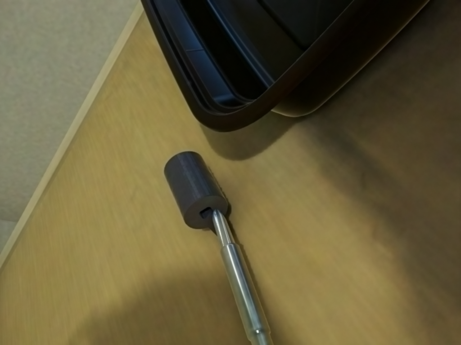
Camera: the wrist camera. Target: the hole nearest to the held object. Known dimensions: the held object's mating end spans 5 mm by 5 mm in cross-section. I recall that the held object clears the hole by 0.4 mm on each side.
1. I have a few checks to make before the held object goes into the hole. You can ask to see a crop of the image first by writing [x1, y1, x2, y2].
[170, 170, 270, 270]
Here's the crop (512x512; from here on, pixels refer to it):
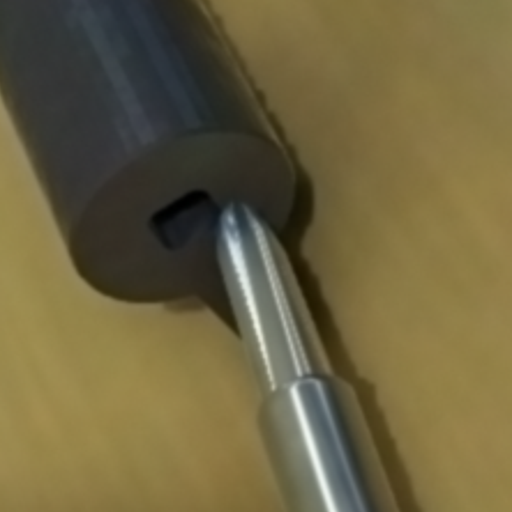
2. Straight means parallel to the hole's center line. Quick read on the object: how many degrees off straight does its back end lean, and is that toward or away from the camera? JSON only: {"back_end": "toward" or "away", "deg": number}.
{"back_end": "toward", "deg": 2}
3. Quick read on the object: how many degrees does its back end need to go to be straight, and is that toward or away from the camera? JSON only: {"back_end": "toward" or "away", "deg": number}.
{"back_end": "away", "deg": 2}
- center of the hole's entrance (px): (186, 220)
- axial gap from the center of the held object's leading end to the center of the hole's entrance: 2.6 mm
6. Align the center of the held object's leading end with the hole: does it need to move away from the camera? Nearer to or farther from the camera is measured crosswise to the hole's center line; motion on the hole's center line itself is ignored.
yes
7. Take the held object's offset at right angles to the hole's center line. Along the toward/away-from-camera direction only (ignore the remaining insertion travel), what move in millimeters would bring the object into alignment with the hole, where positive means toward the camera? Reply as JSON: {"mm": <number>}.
{"mm": -2.4}
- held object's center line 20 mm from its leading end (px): (298, 390)
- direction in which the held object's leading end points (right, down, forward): [-0.27, -0.65, 0.71]
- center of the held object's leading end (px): (233, 202)
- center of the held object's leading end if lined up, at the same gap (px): (196, 241)
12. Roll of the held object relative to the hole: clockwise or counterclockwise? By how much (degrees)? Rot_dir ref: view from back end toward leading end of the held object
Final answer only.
4° counterclockwise
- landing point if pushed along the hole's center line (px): (222, 181)
